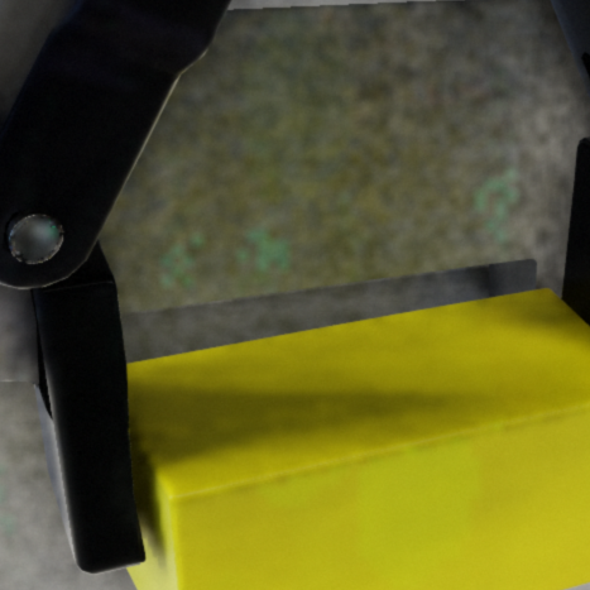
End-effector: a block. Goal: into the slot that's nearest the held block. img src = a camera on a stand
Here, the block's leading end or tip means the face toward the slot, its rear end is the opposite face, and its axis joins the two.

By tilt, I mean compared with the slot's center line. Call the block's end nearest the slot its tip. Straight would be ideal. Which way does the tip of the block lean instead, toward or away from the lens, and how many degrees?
Toward the lens, 3°

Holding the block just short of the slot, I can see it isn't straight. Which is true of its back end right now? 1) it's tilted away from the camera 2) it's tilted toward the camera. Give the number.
1

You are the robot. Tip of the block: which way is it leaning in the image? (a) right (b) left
b

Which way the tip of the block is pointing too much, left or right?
It points too much to the left.
